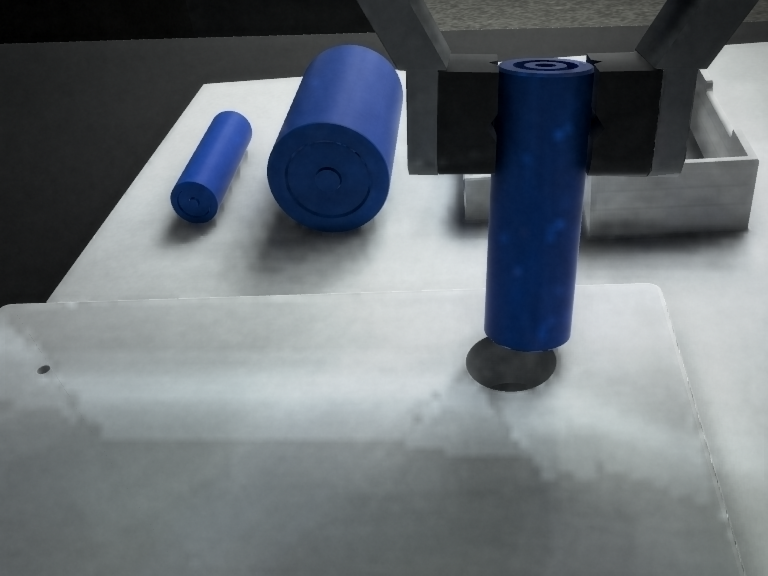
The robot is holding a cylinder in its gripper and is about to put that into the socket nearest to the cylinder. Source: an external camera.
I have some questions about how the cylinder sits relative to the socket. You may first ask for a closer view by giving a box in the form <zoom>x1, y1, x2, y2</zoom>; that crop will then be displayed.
<zoom>318, 0, 768, 450</zoom>
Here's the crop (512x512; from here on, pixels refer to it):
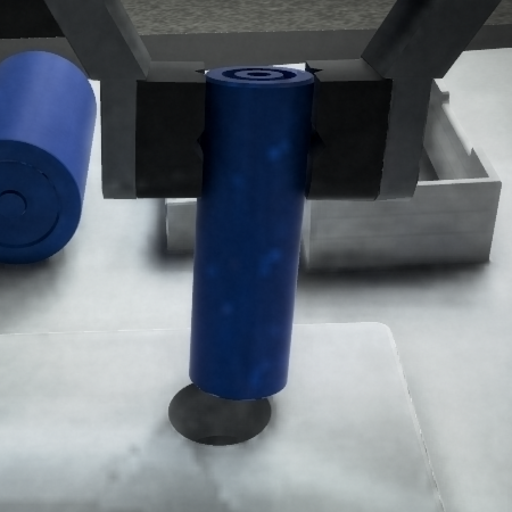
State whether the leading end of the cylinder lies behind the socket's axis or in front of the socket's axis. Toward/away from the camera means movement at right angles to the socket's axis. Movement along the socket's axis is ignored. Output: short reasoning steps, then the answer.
Leading end at (237, 378), socket at (219, 409)
Gap along the axis ≈ 4.9 mm
Pushed straight in, it lands at (237, 400)
Its miss has a component of 9.3 px away from the viewer
Scale that way ≈ 3.93 px/mm
Offset = 9.3 / 3.93 = 2.4 mm
Answer: behind
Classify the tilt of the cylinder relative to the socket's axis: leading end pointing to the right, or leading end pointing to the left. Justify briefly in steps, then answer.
Leading end at (237, 378)
30 mm back along its center line: (249, 203)
If it were straight, that would be at (235, 220)
The difference has a component of 15.8 px to the right
At about 6.81 px/mm, that's 15.8 / 6.81 = 2.3 mm
Its rear end leans asin(2.3 / 30) = 4° that way, so its leading end points to the left
Answer: left
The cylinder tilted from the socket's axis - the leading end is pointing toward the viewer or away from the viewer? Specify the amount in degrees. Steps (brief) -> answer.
Leading end at (237, 378)
30 mm back along its center line: (249, 203)
If it were straight, that would be at (235, 220)
The difference has a component of 19.9 px away from the viewer
At about 3.3 px/mm, that's 19.9 / 3.3 = 6.0 mm
Its rear end leans asin(6.0 / 30) = 12° that way, so its leading end points toward the viewer
Answer: 12° toward
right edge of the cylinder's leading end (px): (287, 380)
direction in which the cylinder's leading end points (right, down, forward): [0.01, 0.91, 0.42]
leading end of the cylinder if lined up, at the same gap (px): (218, 387)
